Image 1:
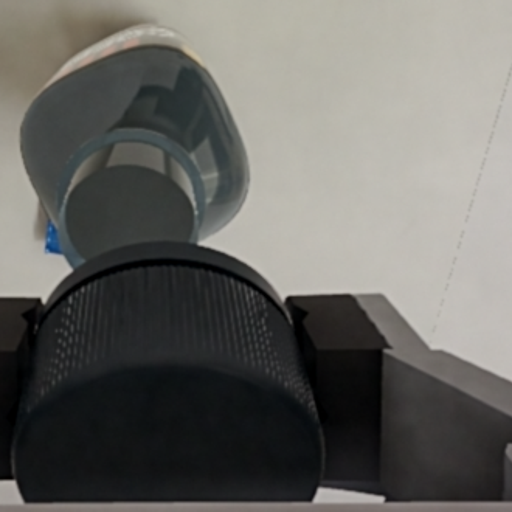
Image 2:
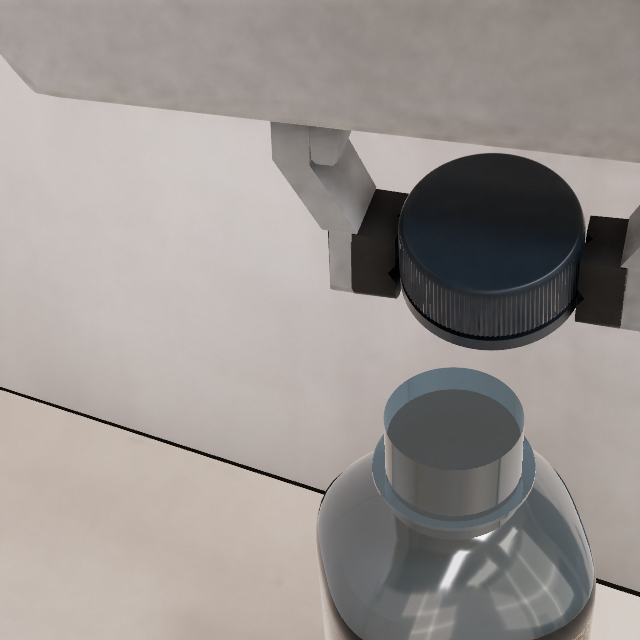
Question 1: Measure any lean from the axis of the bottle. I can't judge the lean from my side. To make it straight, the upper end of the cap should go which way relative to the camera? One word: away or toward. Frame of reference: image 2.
away
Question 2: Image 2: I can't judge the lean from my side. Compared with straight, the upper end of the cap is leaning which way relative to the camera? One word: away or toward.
toward
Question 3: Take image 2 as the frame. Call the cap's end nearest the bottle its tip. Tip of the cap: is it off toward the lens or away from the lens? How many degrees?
Away from the lens, 10°
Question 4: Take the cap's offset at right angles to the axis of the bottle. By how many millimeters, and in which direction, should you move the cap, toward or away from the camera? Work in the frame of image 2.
1.8 mm toward the camera
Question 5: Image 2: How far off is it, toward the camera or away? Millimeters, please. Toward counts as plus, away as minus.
-1.8 mm
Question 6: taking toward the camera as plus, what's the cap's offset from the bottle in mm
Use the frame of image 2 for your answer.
-1.8 mm
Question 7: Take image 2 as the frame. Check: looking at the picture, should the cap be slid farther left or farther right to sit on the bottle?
Farther left
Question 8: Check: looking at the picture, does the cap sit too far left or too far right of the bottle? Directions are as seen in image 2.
Too far right
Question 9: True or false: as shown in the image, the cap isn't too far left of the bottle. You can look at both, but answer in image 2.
True
